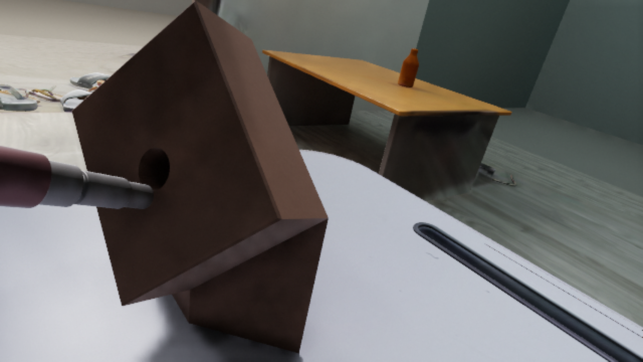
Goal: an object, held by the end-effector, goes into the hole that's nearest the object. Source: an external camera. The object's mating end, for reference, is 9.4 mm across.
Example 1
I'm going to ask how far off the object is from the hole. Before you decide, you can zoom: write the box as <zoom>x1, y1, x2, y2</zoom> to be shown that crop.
<zoom>0, 90, 220, 310</zoom>
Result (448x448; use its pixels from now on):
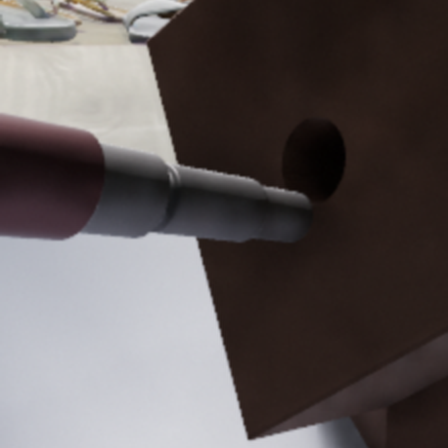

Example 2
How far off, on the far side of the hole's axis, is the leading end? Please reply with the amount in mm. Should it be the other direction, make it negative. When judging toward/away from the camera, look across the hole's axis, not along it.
-2.0

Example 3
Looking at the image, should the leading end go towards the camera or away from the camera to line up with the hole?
away
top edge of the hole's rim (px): [317, 116]
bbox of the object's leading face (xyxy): [281, 193, 317, 242]
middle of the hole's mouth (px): [312, 161]

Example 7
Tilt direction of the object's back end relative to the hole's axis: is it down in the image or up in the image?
up

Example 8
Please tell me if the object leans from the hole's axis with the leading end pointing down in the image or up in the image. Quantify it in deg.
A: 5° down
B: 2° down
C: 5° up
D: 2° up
A
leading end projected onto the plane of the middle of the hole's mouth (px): [315, 218]
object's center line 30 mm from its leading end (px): [98, 189]
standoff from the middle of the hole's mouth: 3.2 mm
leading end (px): [298, 218]
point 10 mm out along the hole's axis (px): [258, 154]
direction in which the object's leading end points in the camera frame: [0.42, 0.16, 0.90]
